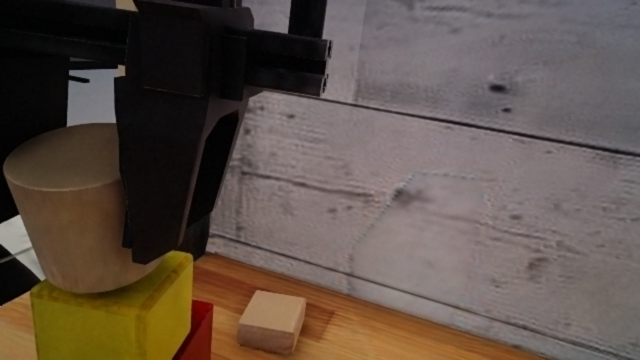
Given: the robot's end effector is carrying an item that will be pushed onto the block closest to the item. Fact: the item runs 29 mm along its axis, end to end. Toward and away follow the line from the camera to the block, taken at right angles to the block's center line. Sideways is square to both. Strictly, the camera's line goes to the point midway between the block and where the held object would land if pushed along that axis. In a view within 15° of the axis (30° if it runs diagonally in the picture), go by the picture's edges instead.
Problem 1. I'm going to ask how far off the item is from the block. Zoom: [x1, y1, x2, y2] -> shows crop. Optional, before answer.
[20, 10, 370, 360]
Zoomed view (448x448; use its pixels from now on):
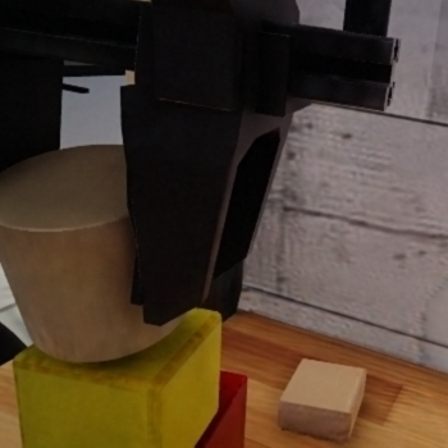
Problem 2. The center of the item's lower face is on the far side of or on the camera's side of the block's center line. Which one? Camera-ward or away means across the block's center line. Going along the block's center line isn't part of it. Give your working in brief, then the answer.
Leading end at (114, 306), block at (127, 329)
Gap along the axis ≈ 6.9 mm
Pushed straight on, it lands at (116, 336)
Its miss has a component of 4.9 px towards the camera
Scale that way ≈ 2.6 px/mm
Offset = 4.9 / 2.6 = 1.9 mm
So: camera's side
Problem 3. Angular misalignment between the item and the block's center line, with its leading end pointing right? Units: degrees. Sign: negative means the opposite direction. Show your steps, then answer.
Leading end at (114, 306)
20 mm back along its center line: (93, 223)
If it were straight, that would be at (109, 212)
The difference has a component of 15.4 px left
At about 6.27 px/mm, that's 15.4 / 6.27 = 2.5 mm
Its rear end leans asin(2.5 / 20) = 7° that way, so its leading end points right
So: 7
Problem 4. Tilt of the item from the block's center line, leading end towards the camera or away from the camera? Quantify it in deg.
away, 12°
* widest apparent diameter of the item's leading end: 168 px
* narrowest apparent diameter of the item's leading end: 96 px
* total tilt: 14°
